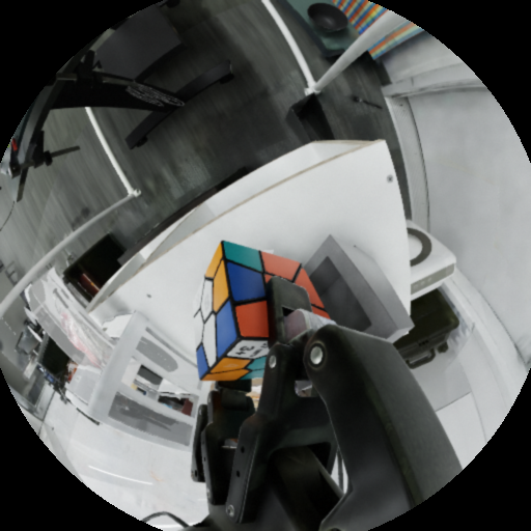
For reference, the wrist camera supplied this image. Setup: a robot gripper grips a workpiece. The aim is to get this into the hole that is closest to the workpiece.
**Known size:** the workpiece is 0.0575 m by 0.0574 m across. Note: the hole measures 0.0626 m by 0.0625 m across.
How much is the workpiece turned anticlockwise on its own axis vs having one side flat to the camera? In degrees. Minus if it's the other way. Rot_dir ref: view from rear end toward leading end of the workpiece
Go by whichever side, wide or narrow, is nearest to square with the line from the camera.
34
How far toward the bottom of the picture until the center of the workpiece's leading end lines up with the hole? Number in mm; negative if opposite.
-6.1
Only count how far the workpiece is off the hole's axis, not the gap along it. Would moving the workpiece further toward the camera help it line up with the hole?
Yes
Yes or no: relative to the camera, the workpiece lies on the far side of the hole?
Yes
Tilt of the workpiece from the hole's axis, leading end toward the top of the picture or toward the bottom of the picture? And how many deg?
0 degrees
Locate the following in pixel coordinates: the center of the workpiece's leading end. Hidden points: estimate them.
(291, 321)
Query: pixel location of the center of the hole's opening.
(319, 313)
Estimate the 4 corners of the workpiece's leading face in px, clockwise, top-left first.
(301, 261), (340, 336), (280, 375), (260, 310)
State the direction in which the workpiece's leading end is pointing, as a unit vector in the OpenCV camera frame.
[0.83, 0.21, 0.52]
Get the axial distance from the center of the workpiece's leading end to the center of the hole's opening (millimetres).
24.2
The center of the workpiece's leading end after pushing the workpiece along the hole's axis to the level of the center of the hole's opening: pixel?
(315, 321)
